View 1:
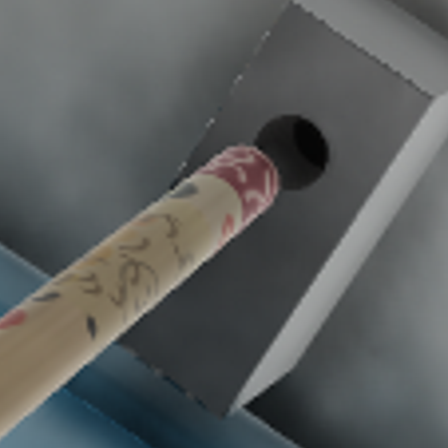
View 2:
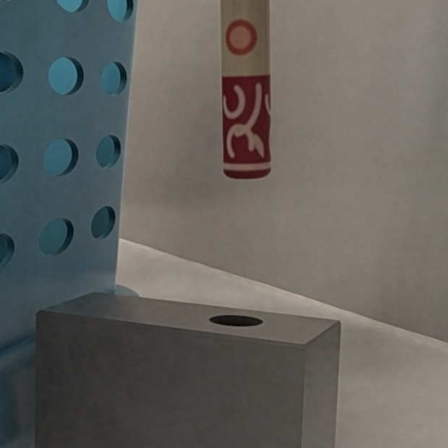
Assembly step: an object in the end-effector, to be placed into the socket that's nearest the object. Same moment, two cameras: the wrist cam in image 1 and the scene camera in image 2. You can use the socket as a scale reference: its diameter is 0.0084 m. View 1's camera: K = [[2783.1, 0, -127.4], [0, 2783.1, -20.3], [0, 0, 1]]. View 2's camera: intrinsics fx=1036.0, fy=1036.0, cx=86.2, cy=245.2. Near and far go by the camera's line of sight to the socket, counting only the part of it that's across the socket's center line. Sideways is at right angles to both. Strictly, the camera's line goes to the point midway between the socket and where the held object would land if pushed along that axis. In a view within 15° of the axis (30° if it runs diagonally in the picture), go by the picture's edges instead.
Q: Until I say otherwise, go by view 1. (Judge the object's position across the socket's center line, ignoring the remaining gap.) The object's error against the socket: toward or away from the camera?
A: Toward
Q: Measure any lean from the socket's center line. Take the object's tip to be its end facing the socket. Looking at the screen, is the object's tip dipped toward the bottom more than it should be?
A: No
